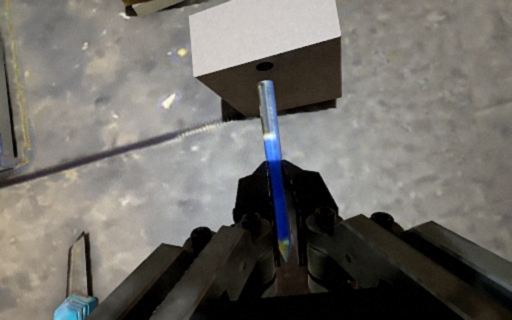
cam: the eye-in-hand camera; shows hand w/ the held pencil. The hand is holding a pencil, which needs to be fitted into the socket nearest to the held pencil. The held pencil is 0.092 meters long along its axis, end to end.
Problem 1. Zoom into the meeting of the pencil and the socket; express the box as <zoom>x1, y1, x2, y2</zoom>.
<zoom>230, 50, 330, 150</zoom>
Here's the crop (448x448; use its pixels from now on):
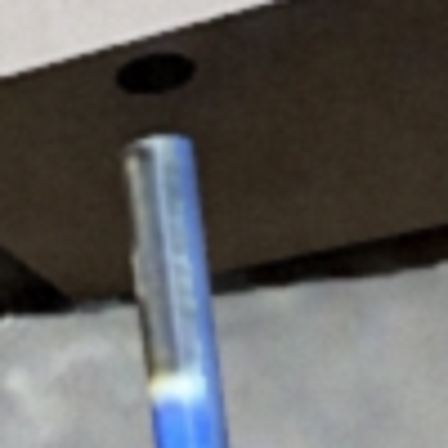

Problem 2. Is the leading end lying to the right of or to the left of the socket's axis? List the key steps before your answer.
Leading end at (155, 147), socket at (154, 74)
Gap along the axis ≈ 7.0 mm
Pushed straight in, it lands at (148, 90)
Its miss has a component of 7.9 px to the left
Scale that way ≈ 8.87 px/mm
Offset = 7.9 / 8.87 = 0.9 mm
Answer: left

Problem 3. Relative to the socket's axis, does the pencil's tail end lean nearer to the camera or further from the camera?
further

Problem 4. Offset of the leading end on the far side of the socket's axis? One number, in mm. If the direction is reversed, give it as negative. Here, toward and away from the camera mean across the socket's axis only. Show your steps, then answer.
Leading end at (155, 147), socket at (154, 74)
Gap along the axis ≈ 7.0 mm
Pushed straight in, it lands at (148, 90)
Its miss has a component of 15.3 px further from the camera
Scale that way ≈ 4.35 px/mm
Offset = 15.3 / 4.35 = 3.5 mm
Answer: 3.5

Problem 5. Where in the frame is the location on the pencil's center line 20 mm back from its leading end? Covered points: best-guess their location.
(177, 322)

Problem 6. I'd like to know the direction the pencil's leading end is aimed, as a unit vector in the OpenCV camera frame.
[-0.12, -0.99, 0.00]

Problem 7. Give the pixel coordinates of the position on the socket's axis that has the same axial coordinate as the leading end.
(162, 132)

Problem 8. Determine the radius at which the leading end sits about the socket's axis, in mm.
3.6
